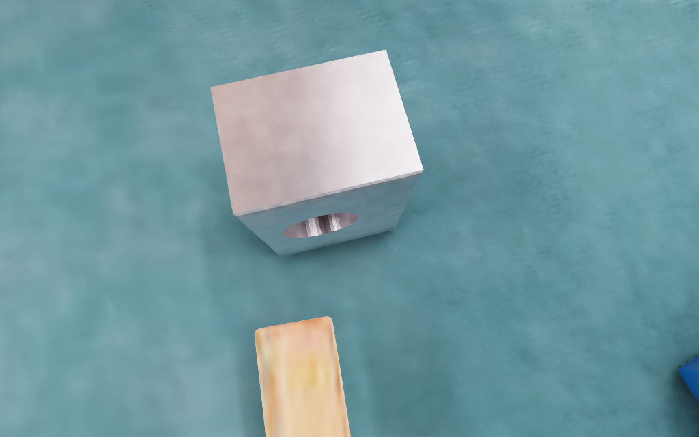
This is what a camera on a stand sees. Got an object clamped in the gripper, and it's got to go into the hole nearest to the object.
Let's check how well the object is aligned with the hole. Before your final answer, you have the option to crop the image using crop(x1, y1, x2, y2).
crop(130, 147, 420, 437)
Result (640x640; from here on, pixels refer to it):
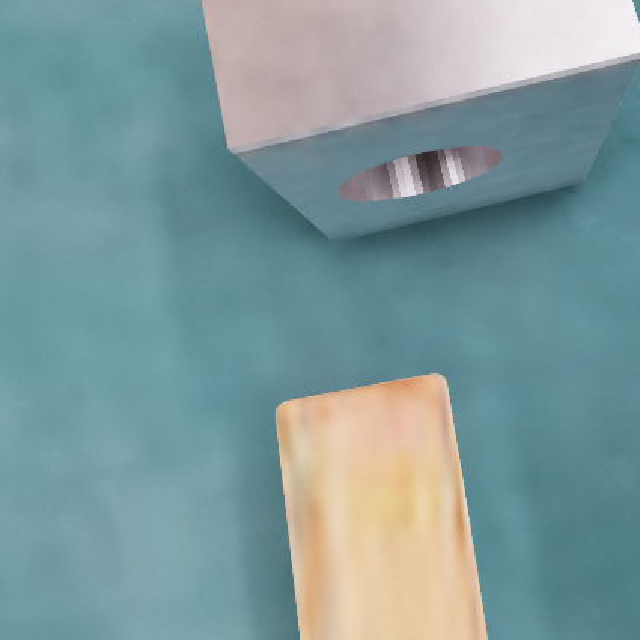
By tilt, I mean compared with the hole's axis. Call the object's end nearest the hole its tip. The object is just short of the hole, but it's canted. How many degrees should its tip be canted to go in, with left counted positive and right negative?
+4°
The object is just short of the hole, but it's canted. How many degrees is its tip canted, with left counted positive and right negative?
-4°
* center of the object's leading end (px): (360, 387)
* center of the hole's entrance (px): (421, 175)
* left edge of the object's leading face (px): (275, 402)
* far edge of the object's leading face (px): (365, 385)
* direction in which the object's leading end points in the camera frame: [-0.17, -0.96, 0.23]
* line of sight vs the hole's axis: 76°
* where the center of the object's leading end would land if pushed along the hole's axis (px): (321, 195)
